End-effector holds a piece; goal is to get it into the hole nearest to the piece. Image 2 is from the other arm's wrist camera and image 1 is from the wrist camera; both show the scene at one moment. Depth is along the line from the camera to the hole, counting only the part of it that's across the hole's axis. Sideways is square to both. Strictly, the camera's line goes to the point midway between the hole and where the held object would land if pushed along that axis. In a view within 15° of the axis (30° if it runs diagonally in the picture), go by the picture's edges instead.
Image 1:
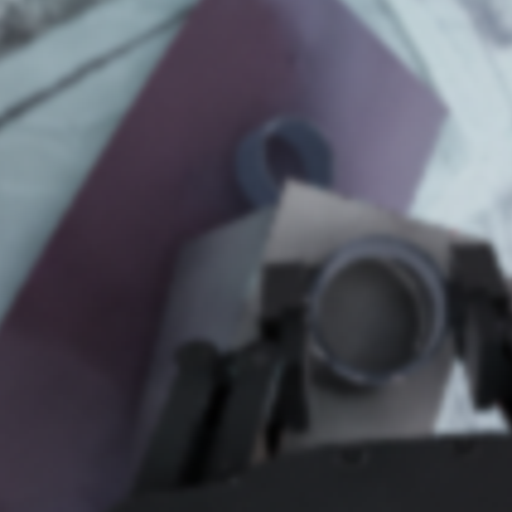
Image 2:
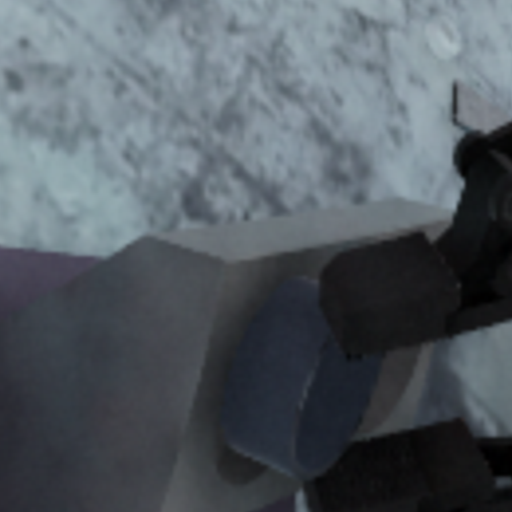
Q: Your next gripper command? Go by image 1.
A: Move the piece 6.0 mm to the left. Then slide it straight in.

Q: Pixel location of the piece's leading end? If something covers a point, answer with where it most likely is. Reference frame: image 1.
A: [377, 315]

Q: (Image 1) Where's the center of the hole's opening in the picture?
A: [349, 319]

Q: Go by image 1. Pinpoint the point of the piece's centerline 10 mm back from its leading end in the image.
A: [378, 309]

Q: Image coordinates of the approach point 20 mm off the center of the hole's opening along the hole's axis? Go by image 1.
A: [351, 307]

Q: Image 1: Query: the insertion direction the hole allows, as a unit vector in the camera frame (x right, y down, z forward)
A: [-0.01, 0.33, 0.94]

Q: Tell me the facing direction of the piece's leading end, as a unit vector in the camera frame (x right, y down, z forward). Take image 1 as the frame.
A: [0.00, 0.33, 0.94]

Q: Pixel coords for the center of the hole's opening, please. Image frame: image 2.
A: [271, 393]

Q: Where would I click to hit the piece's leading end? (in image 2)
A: [273, 364]

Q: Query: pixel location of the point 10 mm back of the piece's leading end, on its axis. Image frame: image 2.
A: [320, 383]

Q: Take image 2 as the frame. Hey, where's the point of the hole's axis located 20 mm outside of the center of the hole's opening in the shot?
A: [364, 430]

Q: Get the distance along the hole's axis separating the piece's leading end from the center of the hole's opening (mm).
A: 0.3

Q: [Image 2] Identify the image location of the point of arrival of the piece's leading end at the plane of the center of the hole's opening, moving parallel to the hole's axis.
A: [272, 364]

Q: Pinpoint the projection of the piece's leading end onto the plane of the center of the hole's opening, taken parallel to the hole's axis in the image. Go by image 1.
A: [376, 315]
